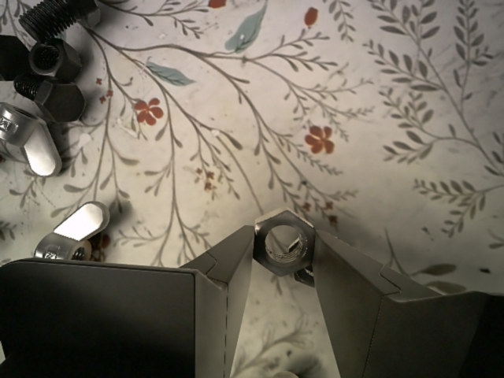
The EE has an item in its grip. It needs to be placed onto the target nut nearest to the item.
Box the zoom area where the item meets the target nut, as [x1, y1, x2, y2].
[200, 160, 390, 350]
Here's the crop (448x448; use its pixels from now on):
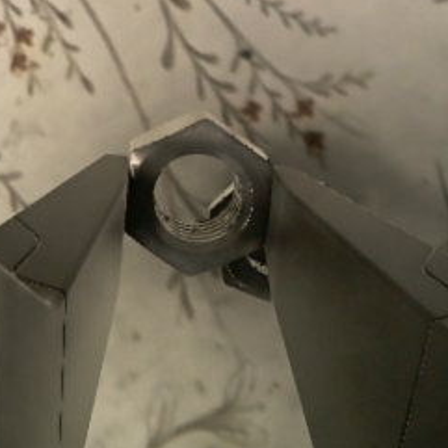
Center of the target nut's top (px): (279, 237)
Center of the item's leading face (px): (192, 180)
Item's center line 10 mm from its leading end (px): (197, 197)
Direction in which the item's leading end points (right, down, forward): [0.02, -0.10, 0.99]
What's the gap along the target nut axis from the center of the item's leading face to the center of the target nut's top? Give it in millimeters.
Can't tell exactly when looking along the axis: about 0 to 9 mm. A look from the side would settle it.
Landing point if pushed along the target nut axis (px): (193, 178)
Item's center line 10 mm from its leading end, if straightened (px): (191, 184)
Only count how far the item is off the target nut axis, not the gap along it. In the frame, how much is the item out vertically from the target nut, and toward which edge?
10 mm, toward the top edge
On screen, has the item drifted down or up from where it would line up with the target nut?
Up
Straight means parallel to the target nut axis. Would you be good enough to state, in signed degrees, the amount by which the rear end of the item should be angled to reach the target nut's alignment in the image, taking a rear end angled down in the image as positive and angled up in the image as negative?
-11°
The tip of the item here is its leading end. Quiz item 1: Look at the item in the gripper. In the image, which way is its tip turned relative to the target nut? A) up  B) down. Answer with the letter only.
A
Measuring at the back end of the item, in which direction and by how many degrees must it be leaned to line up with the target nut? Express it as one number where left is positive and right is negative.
+6°
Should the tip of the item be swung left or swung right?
It should be swung right.
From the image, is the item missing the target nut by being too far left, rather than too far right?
Yes
